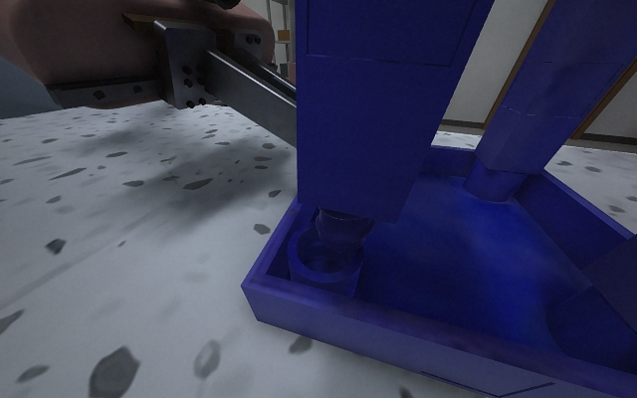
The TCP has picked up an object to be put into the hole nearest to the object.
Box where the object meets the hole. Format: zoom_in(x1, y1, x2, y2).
zoom_in(180, 0, 510, 330)
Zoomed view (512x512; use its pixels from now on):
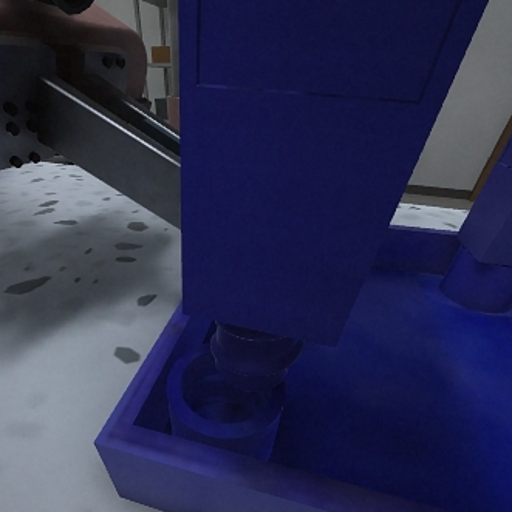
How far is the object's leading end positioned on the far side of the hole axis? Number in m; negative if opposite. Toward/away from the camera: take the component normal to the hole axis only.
0.006
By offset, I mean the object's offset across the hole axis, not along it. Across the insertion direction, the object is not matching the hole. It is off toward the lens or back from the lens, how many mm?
Back from the lens, 6 mm.
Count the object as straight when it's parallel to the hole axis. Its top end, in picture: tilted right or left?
right
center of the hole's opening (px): [225, 382]
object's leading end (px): [250, 362]
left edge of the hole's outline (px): [181, 377]
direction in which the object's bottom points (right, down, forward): [-0.06, 0.79, 0.62]
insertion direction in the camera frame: [-0.01, 0.79, 0.61]
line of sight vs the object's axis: 43°
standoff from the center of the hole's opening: 0.002 m
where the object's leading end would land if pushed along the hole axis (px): [250, 368]
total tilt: 3°
